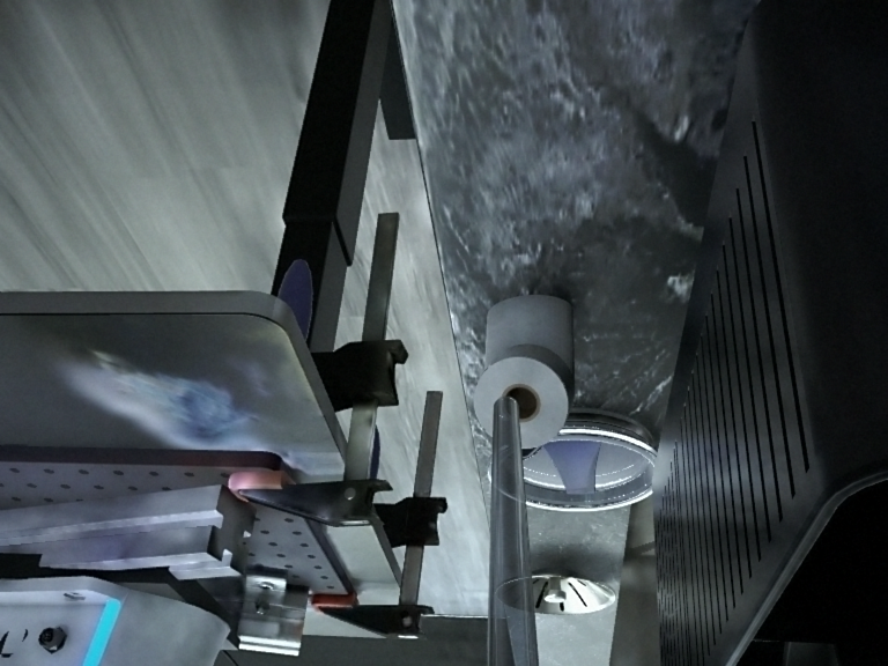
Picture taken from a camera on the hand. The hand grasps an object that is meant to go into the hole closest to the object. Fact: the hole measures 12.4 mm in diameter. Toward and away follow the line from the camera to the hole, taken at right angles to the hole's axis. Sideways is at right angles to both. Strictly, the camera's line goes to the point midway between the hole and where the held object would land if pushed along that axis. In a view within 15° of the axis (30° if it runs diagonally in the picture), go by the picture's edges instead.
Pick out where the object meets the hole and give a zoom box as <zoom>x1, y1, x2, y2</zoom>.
<zoom>430, 360, 550, 480</zoom>
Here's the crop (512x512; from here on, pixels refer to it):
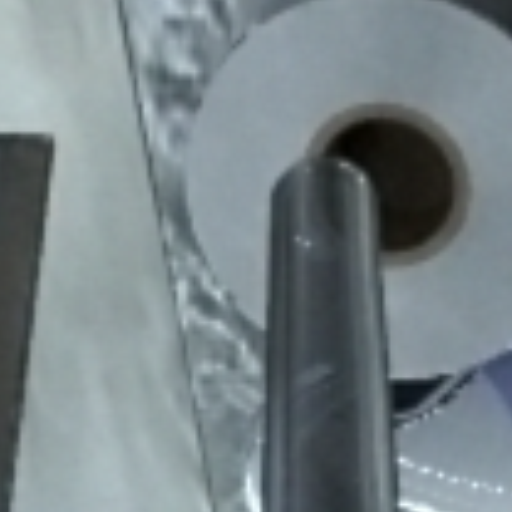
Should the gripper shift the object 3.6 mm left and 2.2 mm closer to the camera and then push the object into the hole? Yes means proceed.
No. That move goes the wrong way. Swing the object's back end 8 degrees left and 8 degrees farther from the camera, pivoting on its leading end. Shift the object 3.6 mm right and 2.2 mm closer to the camera. Then push it straight in.
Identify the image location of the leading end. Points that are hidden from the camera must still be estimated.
(322, 207)
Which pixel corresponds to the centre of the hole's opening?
(384, 185)
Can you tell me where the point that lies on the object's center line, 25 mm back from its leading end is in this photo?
(325, 290)
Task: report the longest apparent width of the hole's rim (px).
143
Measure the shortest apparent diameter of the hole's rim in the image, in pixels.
133
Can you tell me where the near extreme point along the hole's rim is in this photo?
(419, 128)
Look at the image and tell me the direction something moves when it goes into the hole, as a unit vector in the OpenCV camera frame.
[0.25, -0.22, 0.94]
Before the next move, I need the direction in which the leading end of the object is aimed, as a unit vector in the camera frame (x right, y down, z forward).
[0.06, -0.18, 0.98]
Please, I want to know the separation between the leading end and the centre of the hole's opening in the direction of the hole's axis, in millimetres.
6.9
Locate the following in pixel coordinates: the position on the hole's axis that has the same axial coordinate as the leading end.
(370, 209)
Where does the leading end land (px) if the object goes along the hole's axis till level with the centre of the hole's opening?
(337, 184)
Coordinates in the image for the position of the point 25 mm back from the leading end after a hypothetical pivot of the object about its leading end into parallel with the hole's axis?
(264, 301)
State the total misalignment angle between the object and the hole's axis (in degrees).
11
